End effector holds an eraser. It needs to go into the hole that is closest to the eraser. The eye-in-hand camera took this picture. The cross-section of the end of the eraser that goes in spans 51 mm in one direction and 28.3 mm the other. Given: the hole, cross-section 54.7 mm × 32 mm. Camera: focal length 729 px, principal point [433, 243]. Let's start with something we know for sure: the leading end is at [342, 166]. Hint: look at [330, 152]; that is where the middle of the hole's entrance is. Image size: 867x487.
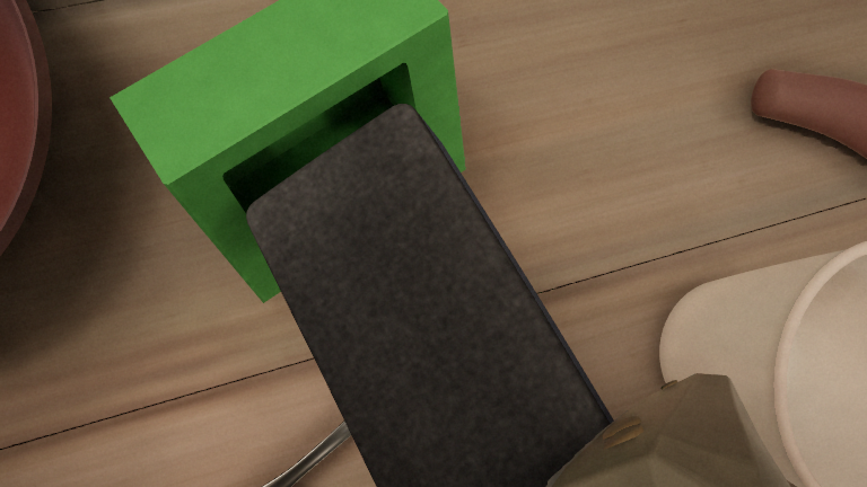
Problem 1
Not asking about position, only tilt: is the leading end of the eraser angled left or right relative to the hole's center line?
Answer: right

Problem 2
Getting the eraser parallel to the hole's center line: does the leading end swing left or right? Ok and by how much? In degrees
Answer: 8° left

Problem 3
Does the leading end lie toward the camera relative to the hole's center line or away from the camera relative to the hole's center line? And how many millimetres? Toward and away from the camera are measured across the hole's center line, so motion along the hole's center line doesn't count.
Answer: 0.3 mm away

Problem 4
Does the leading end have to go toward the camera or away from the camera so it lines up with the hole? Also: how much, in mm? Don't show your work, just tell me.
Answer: 0.3 mm toward

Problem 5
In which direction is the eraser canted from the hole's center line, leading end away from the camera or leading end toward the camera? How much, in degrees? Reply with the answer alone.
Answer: 7° toward

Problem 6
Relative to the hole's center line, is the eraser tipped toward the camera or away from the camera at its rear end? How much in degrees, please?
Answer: 7° away

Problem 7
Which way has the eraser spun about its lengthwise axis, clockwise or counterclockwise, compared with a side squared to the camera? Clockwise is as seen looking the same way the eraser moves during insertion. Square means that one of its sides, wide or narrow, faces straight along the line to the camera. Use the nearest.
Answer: counterclockwise

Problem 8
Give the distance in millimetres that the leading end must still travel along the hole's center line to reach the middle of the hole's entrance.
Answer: 5.7 mm

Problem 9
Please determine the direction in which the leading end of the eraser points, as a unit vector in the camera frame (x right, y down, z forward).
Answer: [-0.48, -0.83, 0.30]

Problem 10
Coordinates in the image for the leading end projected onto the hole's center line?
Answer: [341, 166]

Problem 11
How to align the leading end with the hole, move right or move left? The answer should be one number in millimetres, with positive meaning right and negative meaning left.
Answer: -0.2

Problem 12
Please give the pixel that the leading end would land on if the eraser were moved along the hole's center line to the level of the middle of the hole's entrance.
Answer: [331, 152]

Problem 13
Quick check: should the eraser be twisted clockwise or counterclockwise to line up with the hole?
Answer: clockwise
